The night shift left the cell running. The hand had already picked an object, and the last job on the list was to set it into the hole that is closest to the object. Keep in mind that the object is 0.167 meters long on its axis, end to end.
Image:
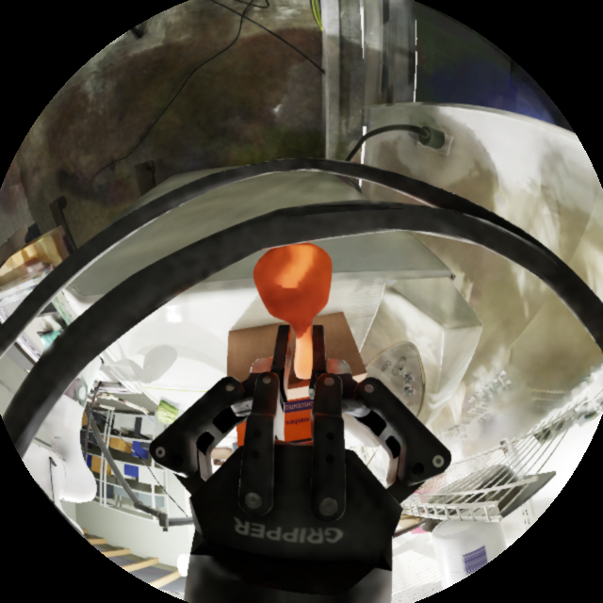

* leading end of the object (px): [307, 375]
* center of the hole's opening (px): [292, 379]
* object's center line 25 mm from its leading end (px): [306, 368]
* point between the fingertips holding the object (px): [302, 335]
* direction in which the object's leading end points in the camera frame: [0.07, 0.59, 0.80]
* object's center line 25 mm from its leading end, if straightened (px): [306, 364]
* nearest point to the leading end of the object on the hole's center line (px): [291, 378]
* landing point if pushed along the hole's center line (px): [307, 376]

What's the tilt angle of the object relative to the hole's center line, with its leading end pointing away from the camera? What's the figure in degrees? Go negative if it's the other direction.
+9

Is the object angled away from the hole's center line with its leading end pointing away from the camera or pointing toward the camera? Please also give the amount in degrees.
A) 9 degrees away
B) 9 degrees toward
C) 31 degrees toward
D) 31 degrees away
A

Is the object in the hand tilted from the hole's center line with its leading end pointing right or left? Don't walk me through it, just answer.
right

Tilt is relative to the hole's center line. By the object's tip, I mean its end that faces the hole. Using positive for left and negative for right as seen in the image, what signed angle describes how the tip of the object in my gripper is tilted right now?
-2°
